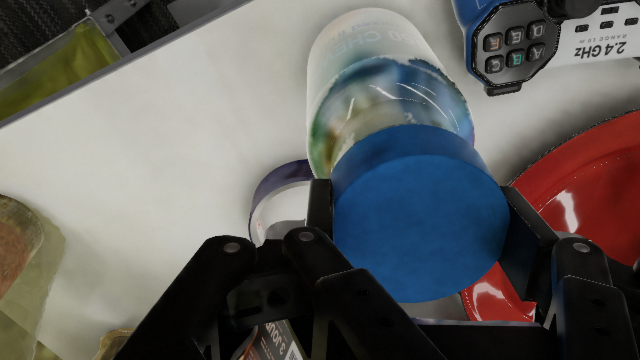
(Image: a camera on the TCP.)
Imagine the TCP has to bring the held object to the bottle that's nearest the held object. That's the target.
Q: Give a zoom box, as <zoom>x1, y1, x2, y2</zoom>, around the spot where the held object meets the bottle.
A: <zoom>240, 50, 540, 350</zoom>
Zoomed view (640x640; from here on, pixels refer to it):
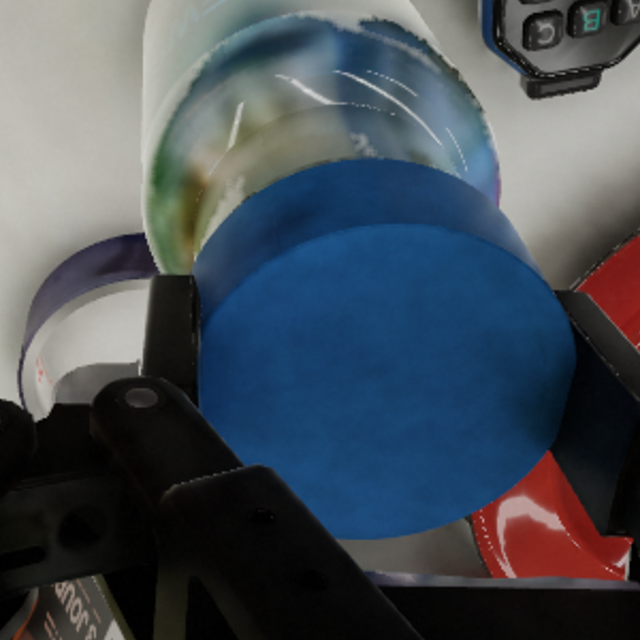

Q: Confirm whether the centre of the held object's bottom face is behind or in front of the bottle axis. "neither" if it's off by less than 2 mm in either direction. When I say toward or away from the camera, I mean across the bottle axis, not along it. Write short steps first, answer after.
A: Leading end at (355, 319), bottle at (345, 290)
Gap along the axis ≈ 7.0 mm
Pushed straight on, it lands at (348, 296)
Its miss has a component of 6.6 px away from the viewer
Scale that way ≈ 4.62 px/mm
Offset = 6.6 / 4.62 = 1.4 mm
Final answer: neither

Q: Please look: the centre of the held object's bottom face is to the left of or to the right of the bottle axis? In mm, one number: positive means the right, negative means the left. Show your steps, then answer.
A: Leading end at (355, 319), bottle at (345, 290)
Gap along the axis ≈ 7.0 mm
Pushed straight on, it lands at (348, 296)
Its miss has a component of 1.2 px to the right
Scale that way ≈ 5.76 px/mm
Offset = 1.2 / 5.76 = 0.2 mm
Final answer: 0.2

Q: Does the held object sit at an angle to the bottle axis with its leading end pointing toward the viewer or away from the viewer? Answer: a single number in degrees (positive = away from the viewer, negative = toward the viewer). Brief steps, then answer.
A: Leading end at (355, 319)
20 mm back along its center line: (375, 389)
If it were straight, that would be at (377, 395)
The difference has a component of 5.8 px toward the viewer
At about 4.95 px/mm, that's 5.8 / 4.95 = 1.2 mm
Its back end leans asin(1.2 / 20) = 3° that way, so its leading end points away from the viewer
Final answer: 3
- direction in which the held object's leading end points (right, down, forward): [0.01, -0.50, 0.86]
